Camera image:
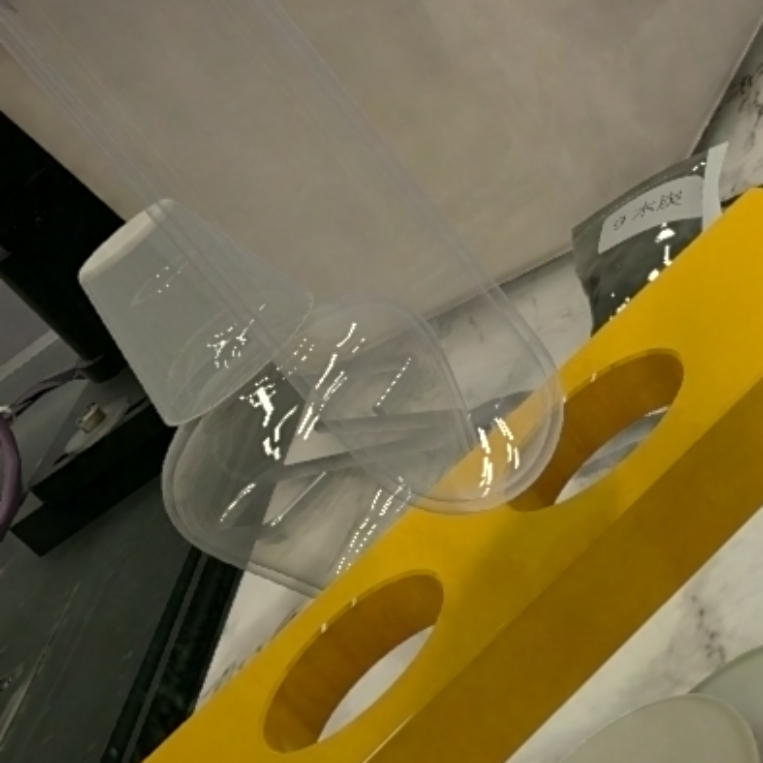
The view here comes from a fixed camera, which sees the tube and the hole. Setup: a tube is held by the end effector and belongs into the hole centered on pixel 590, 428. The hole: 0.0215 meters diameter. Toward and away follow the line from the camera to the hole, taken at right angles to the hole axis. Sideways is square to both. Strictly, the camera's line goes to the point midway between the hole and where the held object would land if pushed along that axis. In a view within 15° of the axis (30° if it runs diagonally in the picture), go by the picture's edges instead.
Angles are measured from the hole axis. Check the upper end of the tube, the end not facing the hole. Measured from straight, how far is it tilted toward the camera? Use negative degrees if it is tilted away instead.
-8°

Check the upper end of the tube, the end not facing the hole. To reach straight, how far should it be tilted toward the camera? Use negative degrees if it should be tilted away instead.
8°

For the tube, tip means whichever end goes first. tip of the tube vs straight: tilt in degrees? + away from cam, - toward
-8°

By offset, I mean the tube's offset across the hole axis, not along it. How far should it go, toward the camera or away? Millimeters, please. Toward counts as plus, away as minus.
-10.1 mm

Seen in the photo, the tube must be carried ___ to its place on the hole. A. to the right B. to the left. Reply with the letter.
A

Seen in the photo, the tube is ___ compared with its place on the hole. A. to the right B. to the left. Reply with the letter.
B
